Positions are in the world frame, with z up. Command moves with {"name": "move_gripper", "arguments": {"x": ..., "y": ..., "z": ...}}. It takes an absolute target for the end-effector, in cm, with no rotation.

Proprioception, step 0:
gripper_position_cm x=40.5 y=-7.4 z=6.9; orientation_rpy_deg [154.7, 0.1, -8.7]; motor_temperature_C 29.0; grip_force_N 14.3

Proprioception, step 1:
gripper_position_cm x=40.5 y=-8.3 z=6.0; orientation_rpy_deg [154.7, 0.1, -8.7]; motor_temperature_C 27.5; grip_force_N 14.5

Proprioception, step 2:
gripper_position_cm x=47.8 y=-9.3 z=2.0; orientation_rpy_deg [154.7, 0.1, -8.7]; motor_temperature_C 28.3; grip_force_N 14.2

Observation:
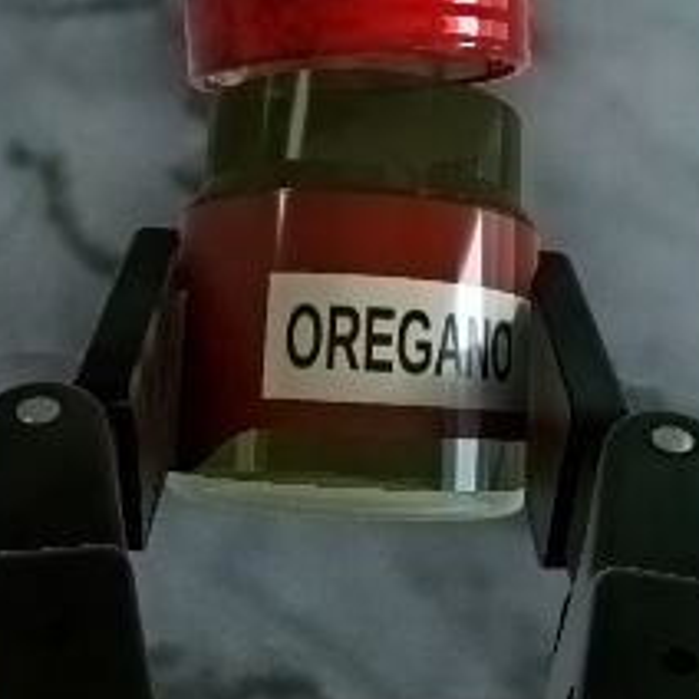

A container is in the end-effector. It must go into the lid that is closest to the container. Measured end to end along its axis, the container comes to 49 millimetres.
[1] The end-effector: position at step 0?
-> x=40.5 y=-7.4 z=6.9
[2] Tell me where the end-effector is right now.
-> x=47.8 y=-9.3 z=2.0
